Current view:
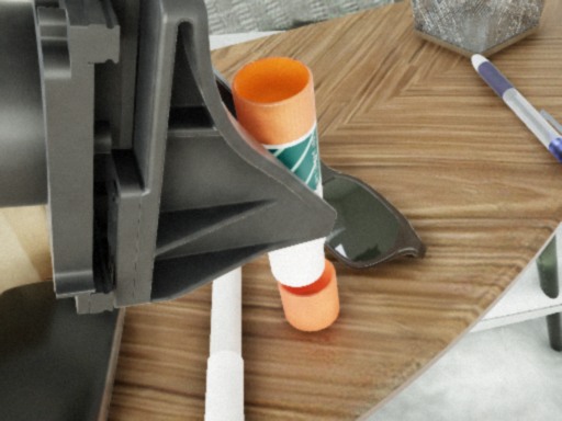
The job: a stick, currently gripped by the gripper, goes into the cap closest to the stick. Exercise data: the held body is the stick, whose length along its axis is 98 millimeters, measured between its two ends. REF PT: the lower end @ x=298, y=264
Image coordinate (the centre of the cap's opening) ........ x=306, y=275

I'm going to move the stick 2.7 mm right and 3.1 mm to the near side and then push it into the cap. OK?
No. That move goes the wrong way. Swing the stick's top 7° to the far side, pivoting on its lower end. Shift the stick 2.7 mm right and 3.1 mm to the far side. Then slide it straight in.
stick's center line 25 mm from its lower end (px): x=292, y=227
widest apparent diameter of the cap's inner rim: 53 px
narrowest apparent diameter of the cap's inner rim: 38 px
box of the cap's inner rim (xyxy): [279, 255, 332, 295]
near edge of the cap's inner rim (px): x=309, y=295
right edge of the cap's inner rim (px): x=332, y=270
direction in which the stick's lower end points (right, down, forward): [0.11, 0.67, 0.73]
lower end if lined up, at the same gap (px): x=303, y=258
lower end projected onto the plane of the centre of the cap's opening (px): x=301, y=281
